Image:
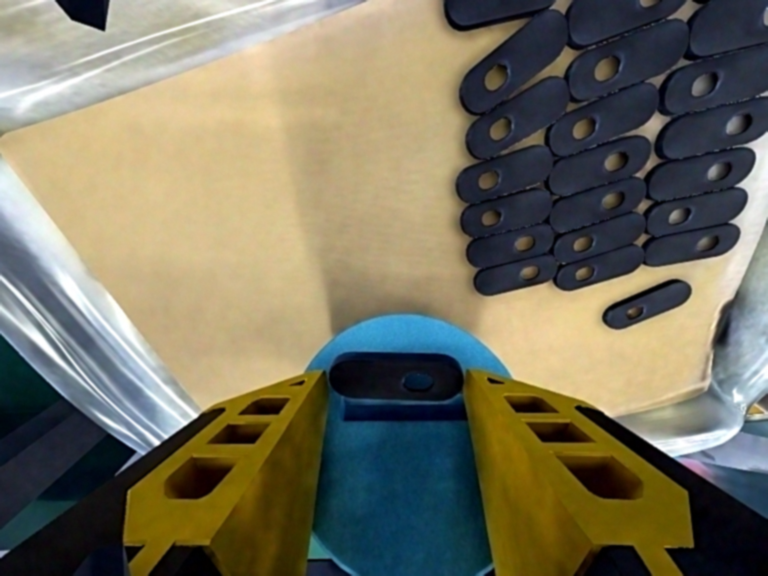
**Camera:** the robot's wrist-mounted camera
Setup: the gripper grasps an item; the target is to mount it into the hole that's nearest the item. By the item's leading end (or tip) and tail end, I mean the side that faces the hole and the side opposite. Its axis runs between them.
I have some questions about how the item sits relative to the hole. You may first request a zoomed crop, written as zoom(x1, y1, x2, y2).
zoom(220, 240, 490, 510)
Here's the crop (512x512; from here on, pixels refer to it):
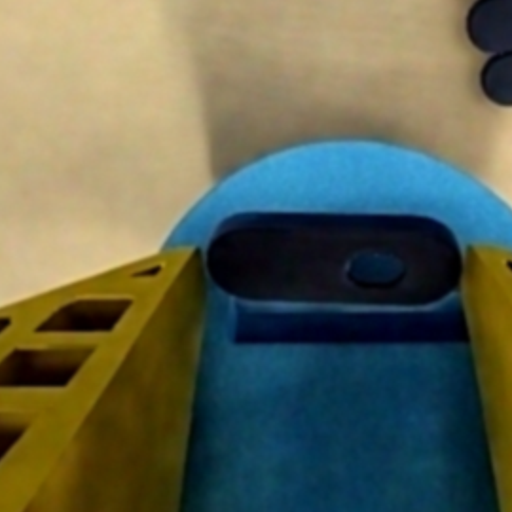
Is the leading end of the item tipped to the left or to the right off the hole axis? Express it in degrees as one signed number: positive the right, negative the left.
1
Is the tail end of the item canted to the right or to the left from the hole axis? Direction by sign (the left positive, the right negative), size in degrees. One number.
1
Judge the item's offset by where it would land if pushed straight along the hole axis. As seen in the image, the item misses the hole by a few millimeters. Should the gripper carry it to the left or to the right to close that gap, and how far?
To the right, 5 mm
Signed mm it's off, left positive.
5 mm
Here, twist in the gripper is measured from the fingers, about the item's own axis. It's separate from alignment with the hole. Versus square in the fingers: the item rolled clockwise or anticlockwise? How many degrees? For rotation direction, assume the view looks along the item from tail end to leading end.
Clockwise, 1°
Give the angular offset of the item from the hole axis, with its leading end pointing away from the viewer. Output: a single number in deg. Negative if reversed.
-21
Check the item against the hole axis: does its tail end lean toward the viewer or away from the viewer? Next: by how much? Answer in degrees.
Away, 21°
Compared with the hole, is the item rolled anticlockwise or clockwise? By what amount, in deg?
Clockwise, 2°
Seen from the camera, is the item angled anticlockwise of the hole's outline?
No
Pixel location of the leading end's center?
(332, 298)
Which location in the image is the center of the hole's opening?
(354, 317)
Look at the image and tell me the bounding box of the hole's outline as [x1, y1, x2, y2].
[224, 291, 488, 343]
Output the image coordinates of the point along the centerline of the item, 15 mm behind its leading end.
(332, 241)
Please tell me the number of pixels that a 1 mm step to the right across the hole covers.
4.6
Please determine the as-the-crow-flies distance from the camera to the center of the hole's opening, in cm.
11.5 cm
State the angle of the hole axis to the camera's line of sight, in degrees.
19°
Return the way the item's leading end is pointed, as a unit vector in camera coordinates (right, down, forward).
[0.02, 0.91, 0.42]
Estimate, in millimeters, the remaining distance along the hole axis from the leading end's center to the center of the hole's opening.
10 mm
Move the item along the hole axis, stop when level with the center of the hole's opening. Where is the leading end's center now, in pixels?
(332, 315)
